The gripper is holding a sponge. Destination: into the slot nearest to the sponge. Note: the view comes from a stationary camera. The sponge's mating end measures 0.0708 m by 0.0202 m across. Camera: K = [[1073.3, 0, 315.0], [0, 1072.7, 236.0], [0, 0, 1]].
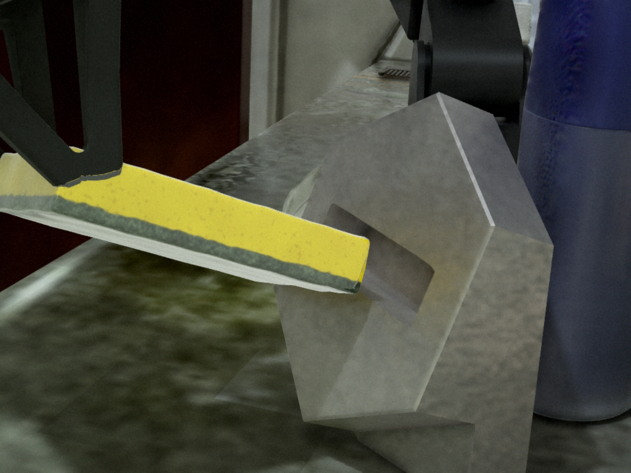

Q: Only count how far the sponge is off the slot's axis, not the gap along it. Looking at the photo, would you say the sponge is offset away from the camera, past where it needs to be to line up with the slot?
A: Yes
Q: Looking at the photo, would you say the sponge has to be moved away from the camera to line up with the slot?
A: No
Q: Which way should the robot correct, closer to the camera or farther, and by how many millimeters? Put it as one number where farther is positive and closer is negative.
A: -24 mm
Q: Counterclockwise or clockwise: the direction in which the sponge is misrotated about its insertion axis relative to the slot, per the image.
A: counterclockwise
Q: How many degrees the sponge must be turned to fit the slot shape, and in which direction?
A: 17° clockwise
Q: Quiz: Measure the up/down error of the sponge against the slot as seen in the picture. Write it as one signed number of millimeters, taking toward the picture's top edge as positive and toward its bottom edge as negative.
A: -6 mm
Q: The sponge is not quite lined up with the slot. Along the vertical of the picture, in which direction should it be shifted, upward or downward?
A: Upward
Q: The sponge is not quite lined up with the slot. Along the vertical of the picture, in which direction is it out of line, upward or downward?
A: Downward
